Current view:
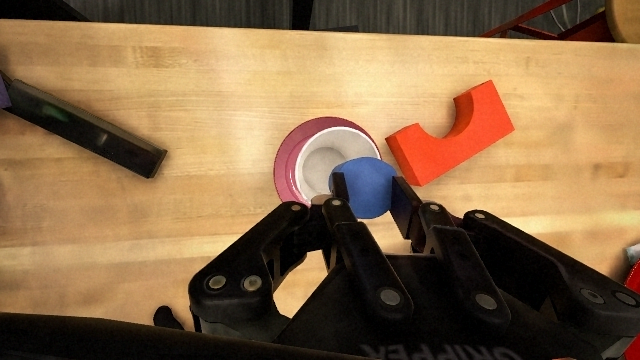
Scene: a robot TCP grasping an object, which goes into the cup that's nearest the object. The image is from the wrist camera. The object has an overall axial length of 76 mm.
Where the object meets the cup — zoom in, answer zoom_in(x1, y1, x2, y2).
zoom_in(240, 30, 460, 250)
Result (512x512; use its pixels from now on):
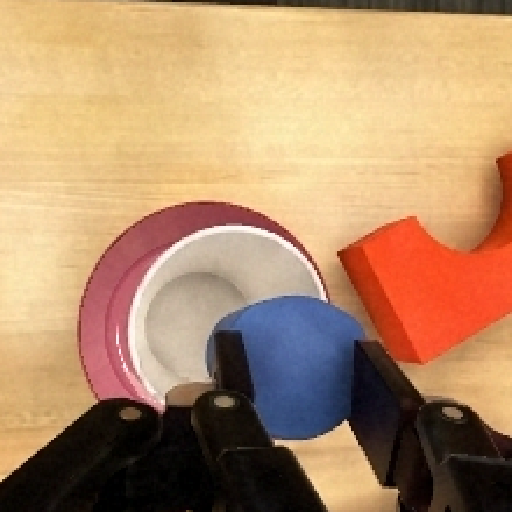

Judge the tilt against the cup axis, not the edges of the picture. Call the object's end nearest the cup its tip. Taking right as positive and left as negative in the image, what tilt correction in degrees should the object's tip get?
-5.2°

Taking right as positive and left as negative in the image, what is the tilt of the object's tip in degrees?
5.2°

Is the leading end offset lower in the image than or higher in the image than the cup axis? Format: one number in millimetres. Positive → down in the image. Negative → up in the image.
11.3

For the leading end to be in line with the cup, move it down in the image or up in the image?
up

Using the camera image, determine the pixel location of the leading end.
x=257, y=356

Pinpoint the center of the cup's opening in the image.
x=230, y=326

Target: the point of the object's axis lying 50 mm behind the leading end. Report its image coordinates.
x=283, y=362

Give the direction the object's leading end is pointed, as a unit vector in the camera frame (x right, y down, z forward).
[-0.04, -0.03, 1.00]

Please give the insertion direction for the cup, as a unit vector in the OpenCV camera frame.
[-0.13, -0.04, 0.99]

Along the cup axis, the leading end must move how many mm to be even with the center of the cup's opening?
Unclear when looking along the axis: roughly 0 to 21 mm. A side view would help.

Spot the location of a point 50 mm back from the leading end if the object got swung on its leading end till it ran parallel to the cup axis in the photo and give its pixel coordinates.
x=297, y=365

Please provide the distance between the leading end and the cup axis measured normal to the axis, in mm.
14.8 mm

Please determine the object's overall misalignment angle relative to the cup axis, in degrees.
5.3°
